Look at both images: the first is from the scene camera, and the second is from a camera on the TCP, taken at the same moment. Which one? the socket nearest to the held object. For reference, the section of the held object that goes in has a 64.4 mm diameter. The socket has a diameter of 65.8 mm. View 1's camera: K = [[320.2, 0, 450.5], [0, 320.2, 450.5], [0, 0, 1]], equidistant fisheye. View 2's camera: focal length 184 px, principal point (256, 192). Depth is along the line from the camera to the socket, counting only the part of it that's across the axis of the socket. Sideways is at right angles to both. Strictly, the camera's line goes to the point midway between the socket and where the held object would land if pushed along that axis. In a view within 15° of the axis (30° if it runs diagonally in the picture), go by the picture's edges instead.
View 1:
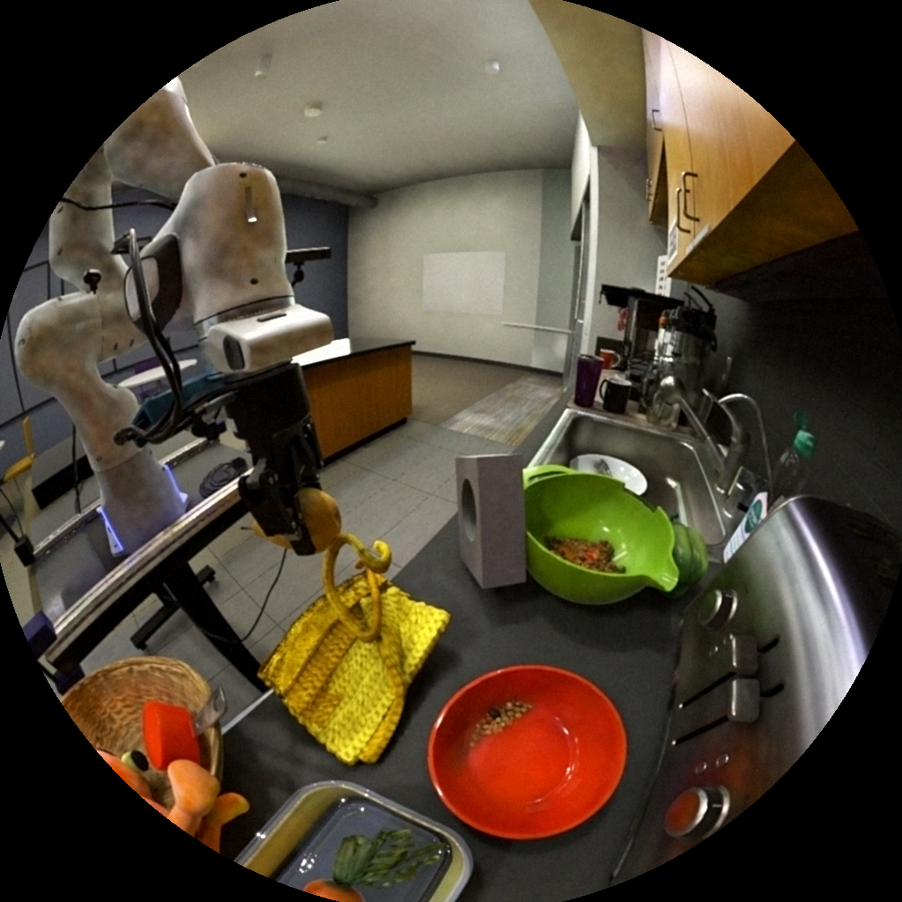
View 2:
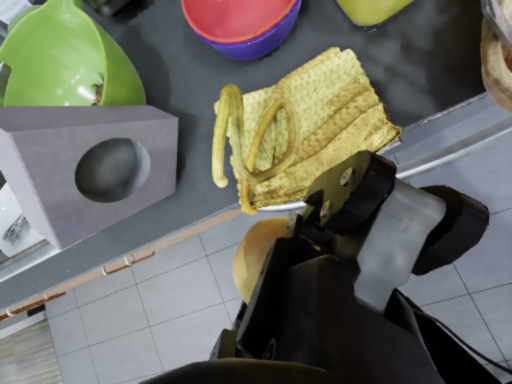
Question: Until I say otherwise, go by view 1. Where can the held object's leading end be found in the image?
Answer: (338, 517)
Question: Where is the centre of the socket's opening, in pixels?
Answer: (468, 509)
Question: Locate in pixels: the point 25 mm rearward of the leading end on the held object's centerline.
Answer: (315, 520)
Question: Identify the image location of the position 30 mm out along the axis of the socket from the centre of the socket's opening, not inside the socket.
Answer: (439, 512)
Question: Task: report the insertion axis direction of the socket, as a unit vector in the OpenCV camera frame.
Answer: [0.98, -0.05, 0.18]
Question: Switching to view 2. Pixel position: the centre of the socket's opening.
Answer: (118, 171)
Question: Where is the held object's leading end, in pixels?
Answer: (240, 243)
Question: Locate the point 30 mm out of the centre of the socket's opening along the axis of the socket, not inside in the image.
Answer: (142, 185)
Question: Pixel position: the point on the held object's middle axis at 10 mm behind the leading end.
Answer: (252, 249)
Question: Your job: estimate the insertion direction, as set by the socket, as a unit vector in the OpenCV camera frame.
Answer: [-0.87, -0.43, 0.23]
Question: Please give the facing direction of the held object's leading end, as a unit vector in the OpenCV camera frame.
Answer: [-0.89, -0.45, 0.09]
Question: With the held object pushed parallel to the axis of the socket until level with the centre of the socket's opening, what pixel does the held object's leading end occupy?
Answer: (116, 170)
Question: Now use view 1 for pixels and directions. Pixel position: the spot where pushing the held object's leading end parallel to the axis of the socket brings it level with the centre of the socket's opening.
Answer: (468, 508)
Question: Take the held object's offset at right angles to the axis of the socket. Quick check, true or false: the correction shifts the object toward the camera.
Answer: False
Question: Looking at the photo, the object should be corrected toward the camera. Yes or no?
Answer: No
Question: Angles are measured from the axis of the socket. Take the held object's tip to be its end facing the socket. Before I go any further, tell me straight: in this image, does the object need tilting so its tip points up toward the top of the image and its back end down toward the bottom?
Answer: No
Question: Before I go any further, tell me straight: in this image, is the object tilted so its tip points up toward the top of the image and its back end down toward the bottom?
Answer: Yes
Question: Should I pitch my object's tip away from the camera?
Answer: Yes.
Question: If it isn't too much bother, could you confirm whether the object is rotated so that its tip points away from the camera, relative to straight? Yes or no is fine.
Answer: No
